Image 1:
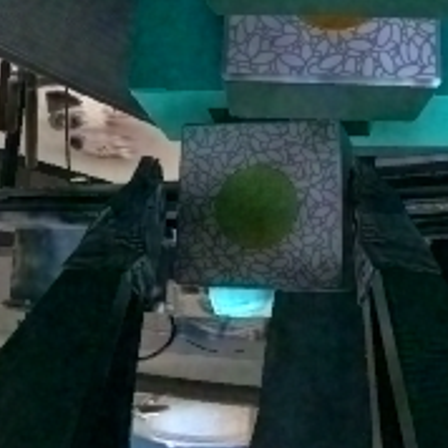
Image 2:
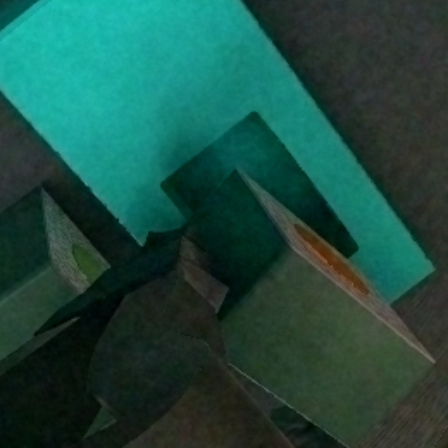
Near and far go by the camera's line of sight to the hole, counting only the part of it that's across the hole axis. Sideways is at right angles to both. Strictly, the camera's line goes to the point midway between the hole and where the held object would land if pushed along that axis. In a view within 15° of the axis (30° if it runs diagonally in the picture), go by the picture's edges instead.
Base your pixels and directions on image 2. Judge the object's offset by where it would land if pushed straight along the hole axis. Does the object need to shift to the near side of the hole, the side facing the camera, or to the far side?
near
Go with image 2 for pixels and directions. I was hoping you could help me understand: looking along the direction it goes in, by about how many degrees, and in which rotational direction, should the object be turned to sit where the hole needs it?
11° clockwise
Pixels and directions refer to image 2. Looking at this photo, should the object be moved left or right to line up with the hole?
It should be moved right.
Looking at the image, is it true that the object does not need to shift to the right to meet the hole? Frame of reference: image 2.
No
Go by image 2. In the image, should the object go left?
No
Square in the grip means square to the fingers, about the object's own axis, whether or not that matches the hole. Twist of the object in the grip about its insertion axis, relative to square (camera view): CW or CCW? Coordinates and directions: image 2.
CCW
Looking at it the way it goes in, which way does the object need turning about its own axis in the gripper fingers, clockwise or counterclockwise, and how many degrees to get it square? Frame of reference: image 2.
13° clockwise
